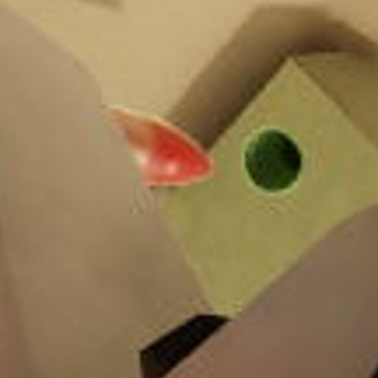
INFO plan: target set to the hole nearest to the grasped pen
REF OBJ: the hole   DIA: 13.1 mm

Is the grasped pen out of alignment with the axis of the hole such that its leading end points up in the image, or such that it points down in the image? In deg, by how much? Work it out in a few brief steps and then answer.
Leading end at [202, 167]
20 mm back along its center line: [151, 152]
If it were straight, that would be at [143, 185]
The difference has a component of 28.5 px up in the image
At about 6.27 px/mm, that's 28.5 / 6.27 = 4.5 mm
Its rear end leans asin(4.5 / 20) = 13° that way, so its leading end points down in the image
=> Down, 13°
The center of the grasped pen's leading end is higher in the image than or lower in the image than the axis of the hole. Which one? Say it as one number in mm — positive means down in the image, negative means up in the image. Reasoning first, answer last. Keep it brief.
Leading end at [202, 167], hole at [272, 161]
Gap along the axis ≈ 32.0 mm
Pushed straight in, it lands at [275, 145]
Its miss has a component of 14.0 px up in the image
Scale that way ≈ 4.71 px/mm
Offset = 14.0 / 4.71 = 3.0 mm
=> -3.0
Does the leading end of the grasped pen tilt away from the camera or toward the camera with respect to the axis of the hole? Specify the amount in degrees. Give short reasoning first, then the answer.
Leading end at [202, 167]
20 mm back along its center line: [151, 152]
If it were straight, that would be at [143, 185]
The difference has a component of 15.4 px toward the camera
At about 5.24 px/mm, that's 15.4 / 5.24 = 2.9 mm
Its rear end leans asin(2.9 / 20) = 8° that way, so its leading end points away from the camera
=> Away, 8°
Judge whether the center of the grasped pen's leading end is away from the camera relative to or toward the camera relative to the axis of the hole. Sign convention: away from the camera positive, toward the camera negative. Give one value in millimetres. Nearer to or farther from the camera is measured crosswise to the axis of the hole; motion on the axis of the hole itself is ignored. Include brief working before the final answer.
Leading end at [202, 167], hole at [272, 161]
Gap along the axis ≈ 32.0 mm
Pushed straight in, it lands at [275, 145]
Its miss has a component of 7.6 px toward the camera
Scale that way ≈ 4.26 px/mm
Offset = 7.6 / 4.26 = 1.8 mm
=> -1.8
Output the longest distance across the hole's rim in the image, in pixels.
63 px
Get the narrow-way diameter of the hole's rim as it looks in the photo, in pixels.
56 px
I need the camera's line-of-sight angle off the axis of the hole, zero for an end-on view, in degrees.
25°
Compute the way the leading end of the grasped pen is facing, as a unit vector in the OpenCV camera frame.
[0.43, 0.19, 0.89]
